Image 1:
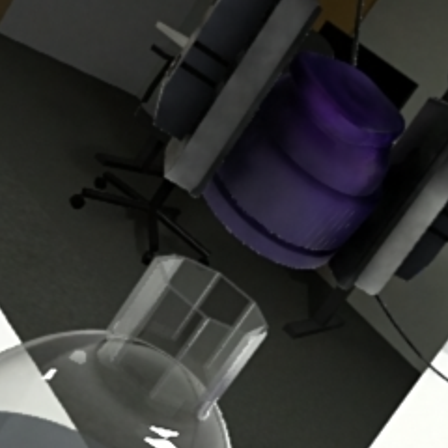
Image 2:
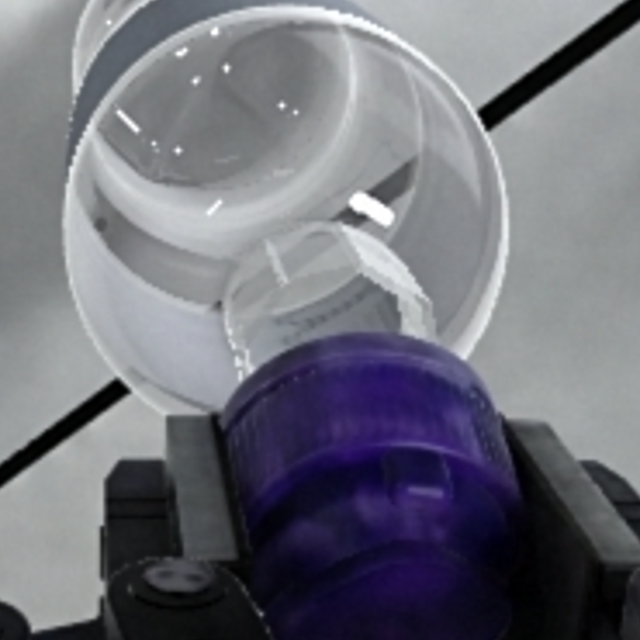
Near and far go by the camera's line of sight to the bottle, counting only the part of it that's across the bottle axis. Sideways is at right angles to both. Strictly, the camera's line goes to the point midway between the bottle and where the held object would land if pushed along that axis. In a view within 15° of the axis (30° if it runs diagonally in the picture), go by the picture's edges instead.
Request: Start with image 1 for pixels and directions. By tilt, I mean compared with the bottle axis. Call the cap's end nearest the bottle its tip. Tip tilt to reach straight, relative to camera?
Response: 18° toward the camera.
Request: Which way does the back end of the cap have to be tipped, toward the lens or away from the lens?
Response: Away from the lens
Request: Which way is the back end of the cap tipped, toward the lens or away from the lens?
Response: Toward the lens
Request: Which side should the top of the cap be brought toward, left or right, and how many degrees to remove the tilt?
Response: Left, 4°
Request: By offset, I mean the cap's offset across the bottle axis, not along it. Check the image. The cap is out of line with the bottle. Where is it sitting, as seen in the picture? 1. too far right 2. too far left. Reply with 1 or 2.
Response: 2
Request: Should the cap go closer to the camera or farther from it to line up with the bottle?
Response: Farther
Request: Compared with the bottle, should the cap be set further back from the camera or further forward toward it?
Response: Further back
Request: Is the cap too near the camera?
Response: Yes
